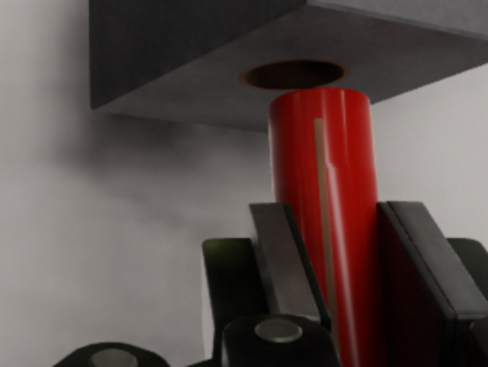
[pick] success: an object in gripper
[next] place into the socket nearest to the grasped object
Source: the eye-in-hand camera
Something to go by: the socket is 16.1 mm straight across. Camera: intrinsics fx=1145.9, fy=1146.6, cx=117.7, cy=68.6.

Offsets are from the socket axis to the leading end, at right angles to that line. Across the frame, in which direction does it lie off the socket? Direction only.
right
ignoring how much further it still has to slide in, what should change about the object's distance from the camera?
make it farther
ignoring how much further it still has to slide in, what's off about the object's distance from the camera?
it's too close
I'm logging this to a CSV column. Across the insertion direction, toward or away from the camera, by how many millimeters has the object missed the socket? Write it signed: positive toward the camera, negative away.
7.5
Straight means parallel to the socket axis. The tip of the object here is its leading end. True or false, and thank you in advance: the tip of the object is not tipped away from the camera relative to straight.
False
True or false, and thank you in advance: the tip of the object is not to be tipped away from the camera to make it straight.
True
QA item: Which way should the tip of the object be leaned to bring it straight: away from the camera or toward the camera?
The tip should be leaned 4° toward the camera.
